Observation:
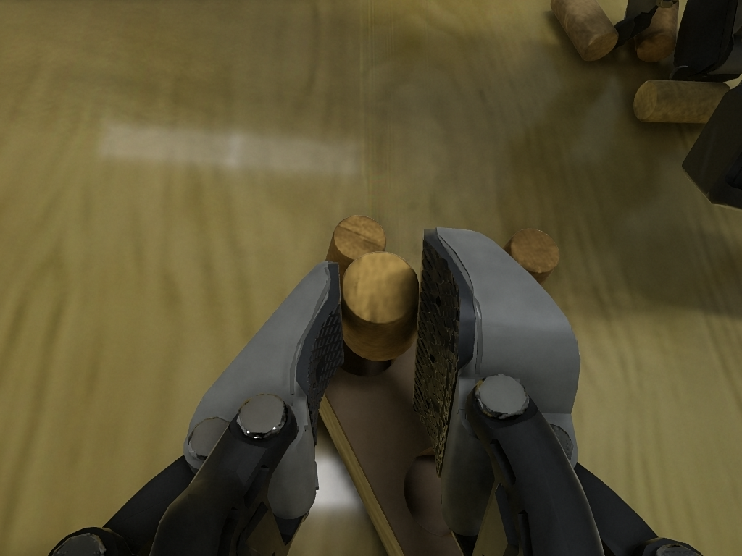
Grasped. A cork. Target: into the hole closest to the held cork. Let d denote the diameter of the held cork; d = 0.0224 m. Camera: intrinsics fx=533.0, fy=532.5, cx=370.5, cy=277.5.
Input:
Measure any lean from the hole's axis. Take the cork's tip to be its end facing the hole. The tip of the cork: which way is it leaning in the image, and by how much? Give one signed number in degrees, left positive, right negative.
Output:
-5°

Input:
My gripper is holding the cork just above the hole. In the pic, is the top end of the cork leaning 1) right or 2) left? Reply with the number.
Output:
2

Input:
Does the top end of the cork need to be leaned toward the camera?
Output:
No

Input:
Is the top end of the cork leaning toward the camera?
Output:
Yes

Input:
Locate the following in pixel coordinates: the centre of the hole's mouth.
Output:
(363, 338)

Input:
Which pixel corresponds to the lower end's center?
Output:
(379, 322)

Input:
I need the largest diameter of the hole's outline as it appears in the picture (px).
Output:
77

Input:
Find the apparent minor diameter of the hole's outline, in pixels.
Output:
72

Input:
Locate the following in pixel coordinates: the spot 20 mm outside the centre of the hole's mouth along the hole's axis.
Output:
(372, 313)

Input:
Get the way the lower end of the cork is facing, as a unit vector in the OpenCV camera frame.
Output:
[0.01, 0.35, 0.94]

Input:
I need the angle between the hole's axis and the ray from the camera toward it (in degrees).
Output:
21

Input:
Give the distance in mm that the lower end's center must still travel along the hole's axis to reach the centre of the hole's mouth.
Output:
15 mm

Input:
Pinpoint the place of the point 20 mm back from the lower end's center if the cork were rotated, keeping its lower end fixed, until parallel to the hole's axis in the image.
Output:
(390, 292)

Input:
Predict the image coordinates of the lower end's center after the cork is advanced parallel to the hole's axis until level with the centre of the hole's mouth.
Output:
(372, 339)
